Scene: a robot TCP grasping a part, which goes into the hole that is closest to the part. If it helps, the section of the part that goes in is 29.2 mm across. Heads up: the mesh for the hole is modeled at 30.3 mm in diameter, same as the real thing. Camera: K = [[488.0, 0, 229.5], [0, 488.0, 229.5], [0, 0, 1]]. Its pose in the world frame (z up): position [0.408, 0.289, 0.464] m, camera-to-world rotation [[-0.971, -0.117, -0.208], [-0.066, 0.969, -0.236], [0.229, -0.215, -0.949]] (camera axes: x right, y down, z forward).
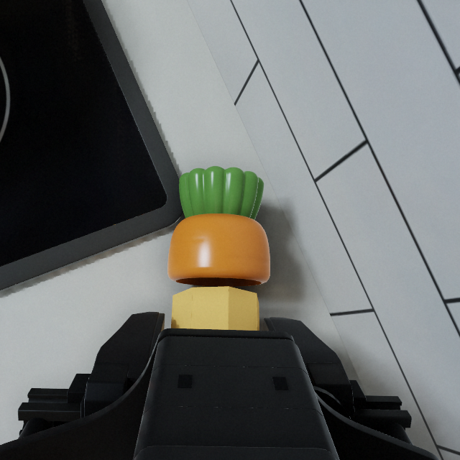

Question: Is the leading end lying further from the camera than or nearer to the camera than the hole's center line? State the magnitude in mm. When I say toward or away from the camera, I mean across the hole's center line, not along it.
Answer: Can't tell exactly from this view: probably between 12.0 mm nearer and 3.0 mm further. I'd look again from closer, or from another side.

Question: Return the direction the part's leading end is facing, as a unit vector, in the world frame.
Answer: [0.01, -0.98, -0.18]

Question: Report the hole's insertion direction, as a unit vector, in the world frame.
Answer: [0.05, -1.00, 0.02]

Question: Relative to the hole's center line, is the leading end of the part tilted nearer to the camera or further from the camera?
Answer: Further

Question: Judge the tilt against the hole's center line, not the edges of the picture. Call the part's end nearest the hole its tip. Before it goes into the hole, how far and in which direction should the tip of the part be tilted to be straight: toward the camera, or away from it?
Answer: 12° toward the camera

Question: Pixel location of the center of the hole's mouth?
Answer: (218, 282)

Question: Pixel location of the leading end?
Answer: (216, 298)

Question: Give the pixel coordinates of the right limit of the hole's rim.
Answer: (261, 283)

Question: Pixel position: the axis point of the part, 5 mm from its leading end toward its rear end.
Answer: (216, 312)

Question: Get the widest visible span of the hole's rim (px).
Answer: 86

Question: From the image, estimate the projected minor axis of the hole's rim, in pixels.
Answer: 9

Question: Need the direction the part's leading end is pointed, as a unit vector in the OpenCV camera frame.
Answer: [0.01, -0.92, 0.40]

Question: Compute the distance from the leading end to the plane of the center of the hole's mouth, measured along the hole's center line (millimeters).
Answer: 5.9

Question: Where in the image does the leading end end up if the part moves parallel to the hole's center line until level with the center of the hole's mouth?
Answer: (217, 282)

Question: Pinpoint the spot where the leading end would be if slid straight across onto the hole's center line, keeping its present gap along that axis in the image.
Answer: (218, 298)

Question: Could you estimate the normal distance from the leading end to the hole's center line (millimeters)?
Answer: 0.5
